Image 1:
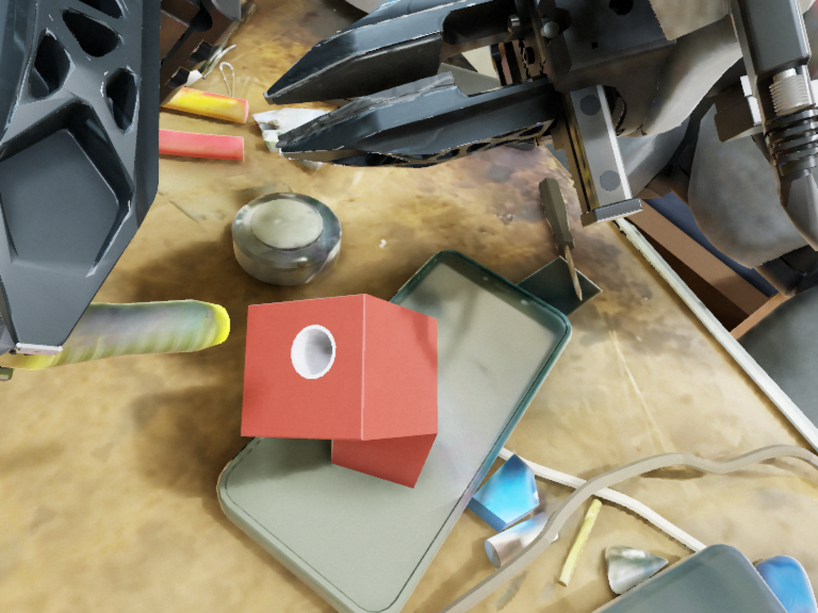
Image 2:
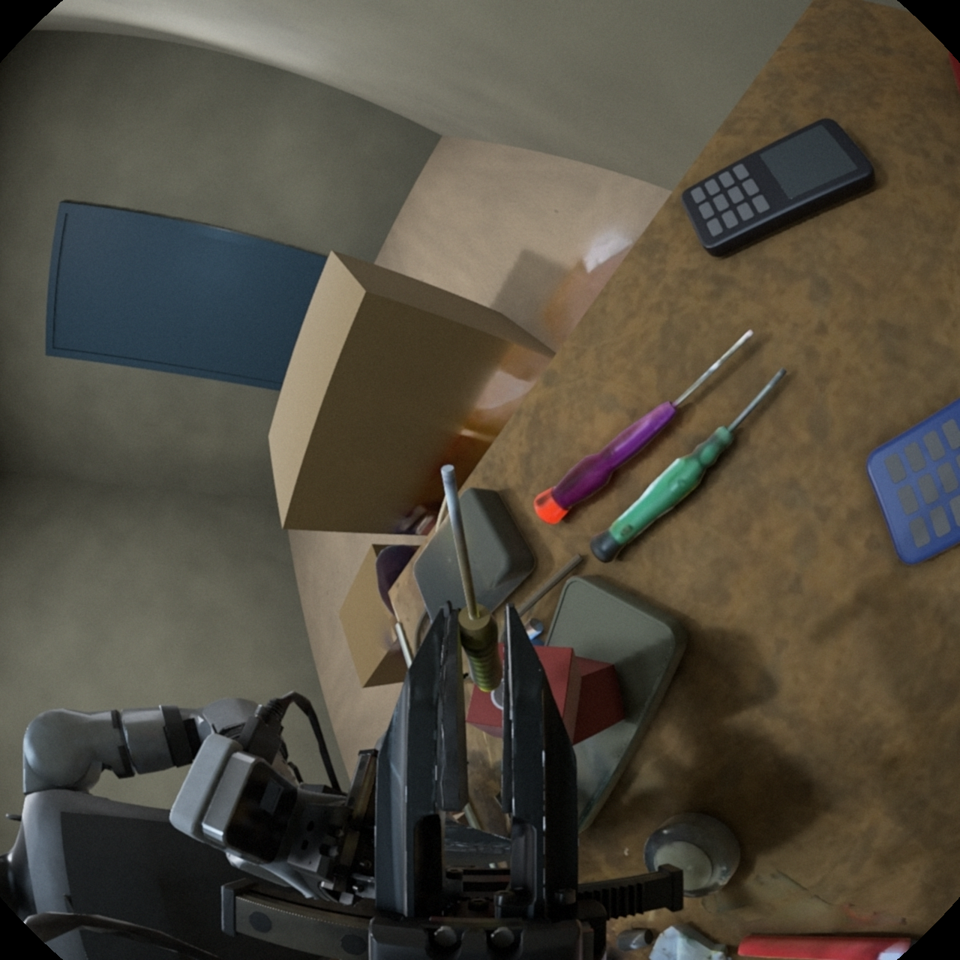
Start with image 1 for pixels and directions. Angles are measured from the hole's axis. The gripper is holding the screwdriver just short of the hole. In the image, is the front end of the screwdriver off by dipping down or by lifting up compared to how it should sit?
up
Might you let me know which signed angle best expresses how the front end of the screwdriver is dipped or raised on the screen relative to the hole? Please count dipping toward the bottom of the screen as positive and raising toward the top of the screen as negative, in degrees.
-11°
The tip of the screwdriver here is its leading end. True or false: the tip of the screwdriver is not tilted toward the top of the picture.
False
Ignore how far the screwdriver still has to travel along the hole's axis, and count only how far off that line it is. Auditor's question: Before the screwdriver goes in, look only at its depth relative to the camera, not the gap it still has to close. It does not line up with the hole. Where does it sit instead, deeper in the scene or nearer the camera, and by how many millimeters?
Deeper in the scene, 1.9 mm
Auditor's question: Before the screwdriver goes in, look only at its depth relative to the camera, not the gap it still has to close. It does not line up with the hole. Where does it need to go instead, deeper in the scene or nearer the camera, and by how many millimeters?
Nearer the camera, 1.9 mm
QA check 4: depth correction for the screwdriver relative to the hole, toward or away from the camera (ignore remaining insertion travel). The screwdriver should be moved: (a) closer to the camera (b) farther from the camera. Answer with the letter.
a
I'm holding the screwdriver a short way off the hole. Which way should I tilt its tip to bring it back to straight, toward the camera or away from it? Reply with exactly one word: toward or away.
away
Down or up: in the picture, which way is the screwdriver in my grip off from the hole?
up
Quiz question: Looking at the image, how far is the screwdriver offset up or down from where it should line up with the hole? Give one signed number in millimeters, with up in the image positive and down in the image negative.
+2.6 mm
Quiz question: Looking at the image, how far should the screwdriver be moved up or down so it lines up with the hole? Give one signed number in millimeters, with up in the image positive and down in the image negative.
-2.6 mm
